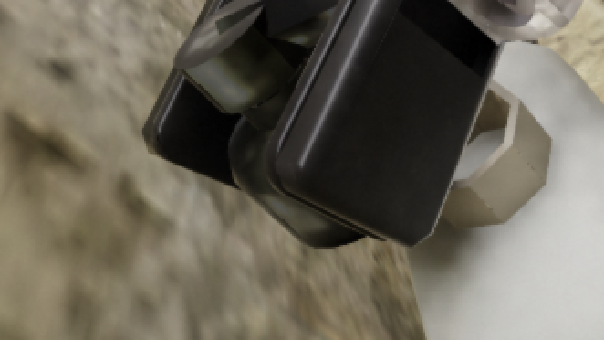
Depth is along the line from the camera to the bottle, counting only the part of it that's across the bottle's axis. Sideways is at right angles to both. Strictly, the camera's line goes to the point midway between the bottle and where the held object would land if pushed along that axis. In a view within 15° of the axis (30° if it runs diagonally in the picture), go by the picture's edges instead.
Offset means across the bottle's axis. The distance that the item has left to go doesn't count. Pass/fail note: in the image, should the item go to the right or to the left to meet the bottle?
To the right
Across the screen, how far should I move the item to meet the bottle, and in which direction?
13.8 mm to the right
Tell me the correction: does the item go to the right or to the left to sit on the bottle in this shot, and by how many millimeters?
To the right, 13.8 millimeters
